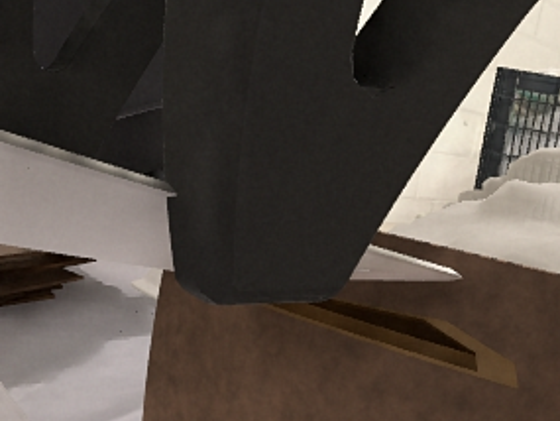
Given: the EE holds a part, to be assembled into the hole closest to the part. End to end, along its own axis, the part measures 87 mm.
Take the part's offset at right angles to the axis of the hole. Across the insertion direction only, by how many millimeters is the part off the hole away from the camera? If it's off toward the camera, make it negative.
-1.3 mm
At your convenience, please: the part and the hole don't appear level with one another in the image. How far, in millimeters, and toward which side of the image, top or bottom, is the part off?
Toward the top, 4.8 mm
